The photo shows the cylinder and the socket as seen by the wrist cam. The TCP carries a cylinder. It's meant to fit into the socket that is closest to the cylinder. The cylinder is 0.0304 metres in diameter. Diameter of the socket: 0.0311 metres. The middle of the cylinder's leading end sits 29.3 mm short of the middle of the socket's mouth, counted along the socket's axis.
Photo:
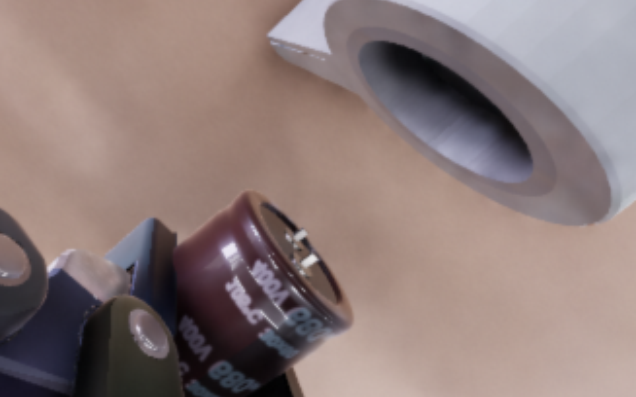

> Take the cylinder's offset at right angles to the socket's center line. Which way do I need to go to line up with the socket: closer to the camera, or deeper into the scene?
Closer to the camera.

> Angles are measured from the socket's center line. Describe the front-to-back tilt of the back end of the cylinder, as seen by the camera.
Leaning away from the camera

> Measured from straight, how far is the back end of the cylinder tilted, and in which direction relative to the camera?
7°, away from the camera

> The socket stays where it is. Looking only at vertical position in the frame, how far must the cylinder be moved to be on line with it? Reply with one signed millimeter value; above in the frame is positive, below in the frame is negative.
+2.9 mm

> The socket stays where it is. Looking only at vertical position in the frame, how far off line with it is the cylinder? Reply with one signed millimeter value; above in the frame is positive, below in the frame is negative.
-2.9 mm

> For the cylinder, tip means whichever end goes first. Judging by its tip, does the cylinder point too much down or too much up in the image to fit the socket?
down

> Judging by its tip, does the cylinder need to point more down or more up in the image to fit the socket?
up
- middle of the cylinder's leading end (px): (310, 241)
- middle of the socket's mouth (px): (432, 112)
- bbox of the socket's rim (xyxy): [358, 40, 533, 182]
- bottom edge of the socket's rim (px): (519, 182)
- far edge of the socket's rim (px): (412, 132)
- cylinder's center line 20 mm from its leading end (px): (231, 300)
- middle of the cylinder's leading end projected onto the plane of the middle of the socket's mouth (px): (435, 133)
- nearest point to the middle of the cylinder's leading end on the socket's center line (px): (296, 231)
